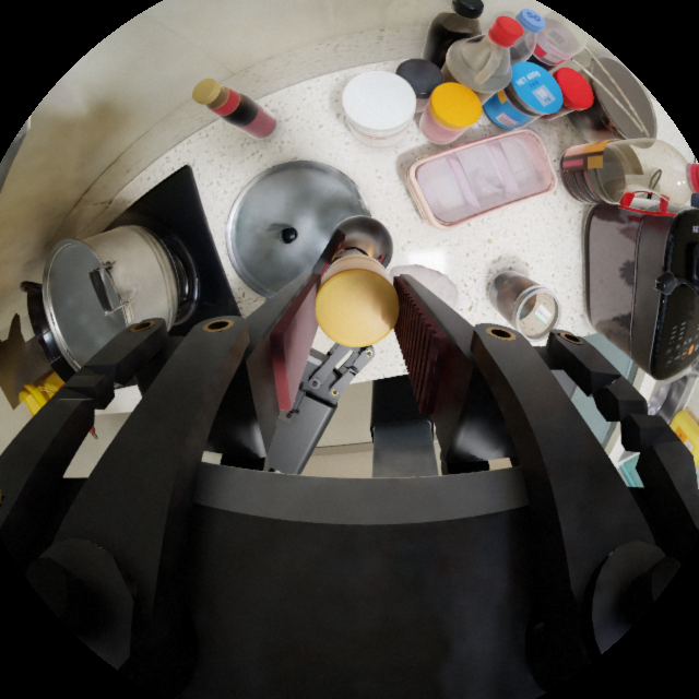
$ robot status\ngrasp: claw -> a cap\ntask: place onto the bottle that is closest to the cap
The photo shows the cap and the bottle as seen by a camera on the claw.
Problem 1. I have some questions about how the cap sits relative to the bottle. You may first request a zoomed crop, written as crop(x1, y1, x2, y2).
crop(280, 200, 420, 340)
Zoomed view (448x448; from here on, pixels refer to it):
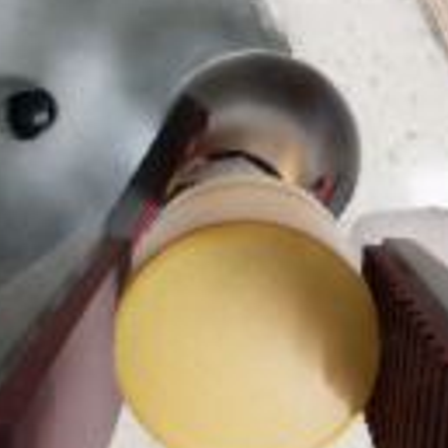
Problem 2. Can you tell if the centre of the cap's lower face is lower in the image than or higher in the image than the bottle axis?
Higher
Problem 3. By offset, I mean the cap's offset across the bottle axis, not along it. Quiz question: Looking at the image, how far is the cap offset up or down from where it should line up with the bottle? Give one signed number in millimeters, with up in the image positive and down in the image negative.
+4.1 mm
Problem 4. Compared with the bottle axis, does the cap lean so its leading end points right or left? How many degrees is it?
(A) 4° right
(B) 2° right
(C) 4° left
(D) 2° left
C
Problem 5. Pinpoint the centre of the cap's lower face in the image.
[245, 276]
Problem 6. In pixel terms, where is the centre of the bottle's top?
[215, 243]
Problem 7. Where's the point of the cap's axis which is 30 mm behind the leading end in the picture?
[245, 350]
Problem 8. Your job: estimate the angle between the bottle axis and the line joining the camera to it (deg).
14°
